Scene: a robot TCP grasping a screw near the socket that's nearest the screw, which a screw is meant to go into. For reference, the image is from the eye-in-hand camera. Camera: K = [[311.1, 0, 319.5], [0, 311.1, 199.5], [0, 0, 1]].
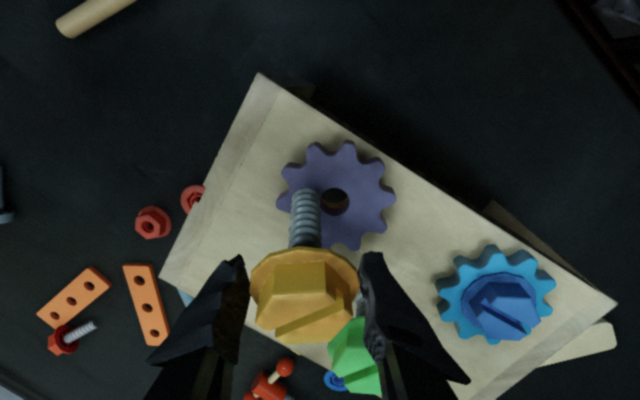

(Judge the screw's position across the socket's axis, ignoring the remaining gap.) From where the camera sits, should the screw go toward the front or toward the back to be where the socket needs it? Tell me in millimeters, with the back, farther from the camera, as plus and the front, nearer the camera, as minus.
+1 mm

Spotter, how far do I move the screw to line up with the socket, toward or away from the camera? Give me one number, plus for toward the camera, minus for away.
-1 mm

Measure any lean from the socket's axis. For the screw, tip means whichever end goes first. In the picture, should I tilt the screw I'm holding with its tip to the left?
No

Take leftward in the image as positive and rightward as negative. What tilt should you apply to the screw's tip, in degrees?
-10°

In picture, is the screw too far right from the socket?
No

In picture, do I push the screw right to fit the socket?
Yes

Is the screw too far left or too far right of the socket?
left

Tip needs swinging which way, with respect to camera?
Away from the camera.

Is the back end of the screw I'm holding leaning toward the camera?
No.
